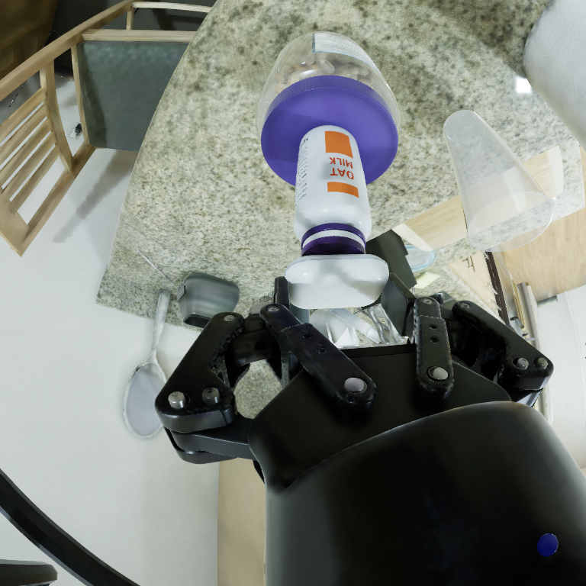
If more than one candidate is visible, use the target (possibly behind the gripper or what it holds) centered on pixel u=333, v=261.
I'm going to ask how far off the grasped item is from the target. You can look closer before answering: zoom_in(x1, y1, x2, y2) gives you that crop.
zoom_in(280, 200, 420, 340)
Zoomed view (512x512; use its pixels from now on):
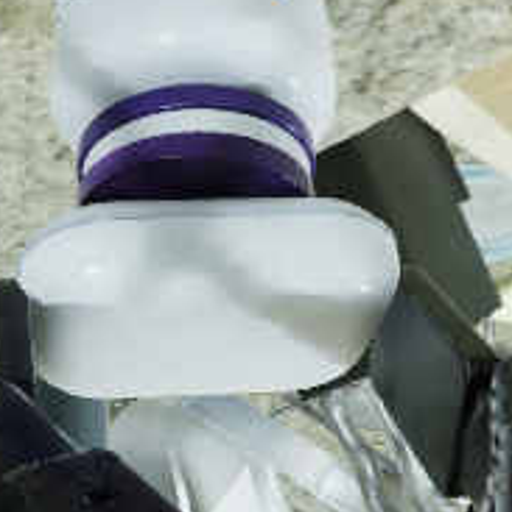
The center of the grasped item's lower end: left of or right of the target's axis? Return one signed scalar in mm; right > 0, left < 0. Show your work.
Leading end at (199, 255), target at (196, 224)
Gap along the axis ≈ 3.0 mm
Pushed straight on, it lands at (199, 239)
Its miss has a component of 2.5 px right
Scale that way ≈ 6.13 px/mm
Offset = 2.5 / 6.13 = 0.4 mm
Final answer: 0.4
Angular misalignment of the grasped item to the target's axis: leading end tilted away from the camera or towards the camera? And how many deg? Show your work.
If it were straight, the grasped item would be seen about 61° from end-on
It's seen about 58° from end-on
Its tail end leans 61 - 58 = 3° towards the camera, so its leading end points away from the camera
Final answer: Away, 3°
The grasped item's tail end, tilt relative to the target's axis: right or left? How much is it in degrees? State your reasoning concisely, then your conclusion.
Leading end at (199, 255)
10 mm back along its center line: (206, 308)
If it were straight, that would be at (200, 310)
The difference has a component of 5.4 px right
At about 6.27 px/mm, that's 5.4 / 6.27 = 0.9 mm
Its tail end leans asin(0.9 / 10) = 5° that way, so its leading end points left
Final answer: Right, 5°
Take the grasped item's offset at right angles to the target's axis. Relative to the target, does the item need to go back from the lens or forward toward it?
Forward toward the lens, 5.1 mm.
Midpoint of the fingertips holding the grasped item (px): (200, 314)
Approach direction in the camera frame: [0.04, -0.91, 0.41]
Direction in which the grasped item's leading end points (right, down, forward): [-0.04, -0.88, 0.48]
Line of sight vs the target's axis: 60°
